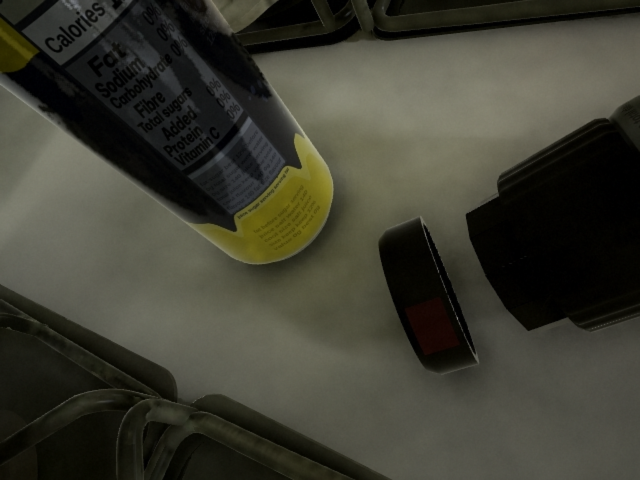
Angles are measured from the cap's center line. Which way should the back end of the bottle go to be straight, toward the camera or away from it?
Away from the camera, by 18.6°.

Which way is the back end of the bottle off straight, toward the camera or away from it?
Toward the camera, by 18.6°.

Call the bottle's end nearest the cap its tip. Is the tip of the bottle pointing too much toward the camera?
No

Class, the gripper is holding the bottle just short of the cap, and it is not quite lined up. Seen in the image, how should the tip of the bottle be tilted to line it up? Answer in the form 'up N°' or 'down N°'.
up 5.2°

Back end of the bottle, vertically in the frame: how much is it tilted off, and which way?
5.2°, up

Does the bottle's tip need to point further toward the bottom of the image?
No
